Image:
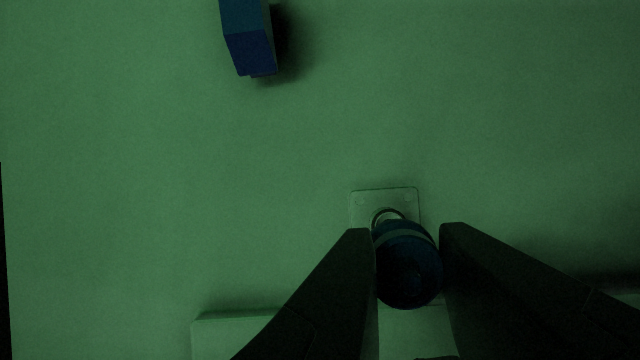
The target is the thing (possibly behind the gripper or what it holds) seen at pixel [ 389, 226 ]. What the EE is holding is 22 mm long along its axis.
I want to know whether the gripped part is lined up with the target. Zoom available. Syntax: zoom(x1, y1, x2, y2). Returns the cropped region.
zoom(330, 190, 470, 330)
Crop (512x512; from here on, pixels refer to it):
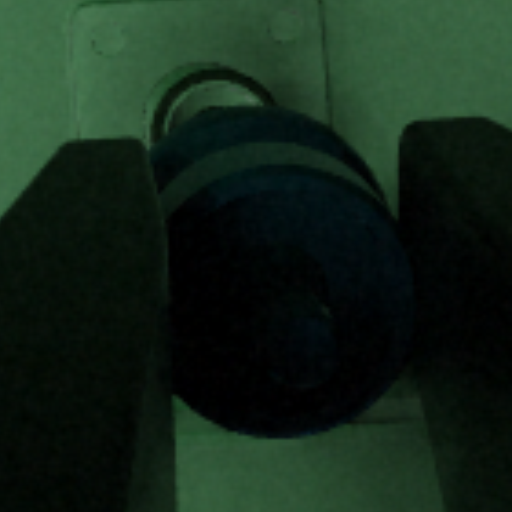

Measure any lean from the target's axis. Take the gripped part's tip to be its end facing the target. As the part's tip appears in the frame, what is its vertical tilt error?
Tip tilted up

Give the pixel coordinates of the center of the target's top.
[217, 135]

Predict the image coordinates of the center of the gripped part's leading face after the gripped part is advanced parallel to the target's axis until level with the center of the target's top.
[225, 201]

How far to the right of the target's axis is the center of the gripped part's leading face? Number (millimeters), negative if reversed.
0.5

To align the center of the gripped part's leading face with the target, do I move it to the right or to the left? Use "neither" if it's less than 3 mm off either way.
neither

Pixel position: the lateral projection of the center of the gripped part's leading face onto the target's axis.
[240, 156]

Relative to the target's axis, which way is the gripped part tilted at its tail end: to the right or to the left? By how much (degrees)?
1 deg right

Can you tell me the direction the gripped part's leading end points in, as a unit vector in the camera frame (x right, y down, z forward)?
[0.03, -0.11, 0.99]

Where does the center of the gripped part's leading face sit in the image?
[249, 233]

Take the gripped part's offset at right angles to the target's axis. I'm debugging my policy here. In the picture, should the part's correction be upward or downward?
Upward

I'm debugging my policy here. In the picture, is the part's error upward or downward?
Downward

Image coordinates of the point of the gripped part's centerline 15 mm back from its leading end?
[281, 305]

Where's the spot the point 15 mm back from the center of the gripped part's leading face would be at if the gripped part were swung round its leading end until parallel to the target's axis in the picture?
[275, 267]

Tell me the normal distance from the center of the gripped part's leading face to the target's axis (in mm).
4.2
